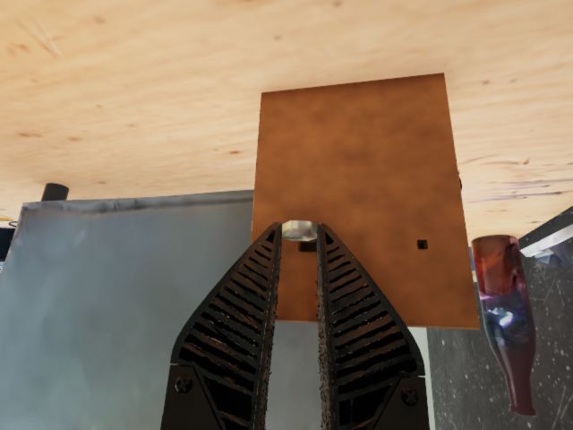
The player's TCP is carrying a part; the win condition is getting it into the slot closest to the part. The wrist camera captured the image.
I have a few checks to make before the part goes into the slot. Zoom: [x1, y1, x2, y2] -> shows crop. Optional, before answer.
[260, 210, 360, 310]
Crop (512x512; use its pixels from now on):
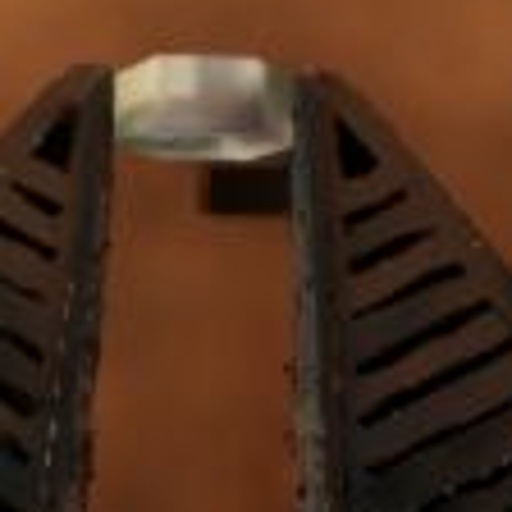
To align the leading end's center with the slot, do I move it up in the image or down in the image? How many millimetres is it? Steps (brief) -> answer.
Leading end at (202,127), slot at (270,182)
Gap along the axis ≈ 34.9 mm
Pushed straight in, it lands at (261,217)
Its miss has a component of 35.2 px down in the image
Scale that way ≈ 10.2 px/mm
Offset = 35.2 / 10.2 = 3.5 mm
Answer: Up, 3.5 mm
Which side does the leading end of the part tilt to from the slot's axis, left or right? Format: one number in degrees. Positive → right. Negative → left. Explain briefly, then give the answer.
Leading end at (202,127)
10 mm back along its center line: (205,95)
If it were straight, that would be at (178,91)
The difference has a component of 26.0 px right
At about 14.04 px/mm, that's 26.0 / 14.04 = 1.9 mm
Its rear end leans asin(1.9 / 10) = 11° that way, so its leading end points left
Answer: -11
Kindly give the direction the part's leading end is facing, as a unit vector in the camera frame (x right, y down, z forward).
[0.02, 0.28, 0.96]
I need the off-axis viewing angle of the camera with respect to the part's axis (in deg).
13 degrees
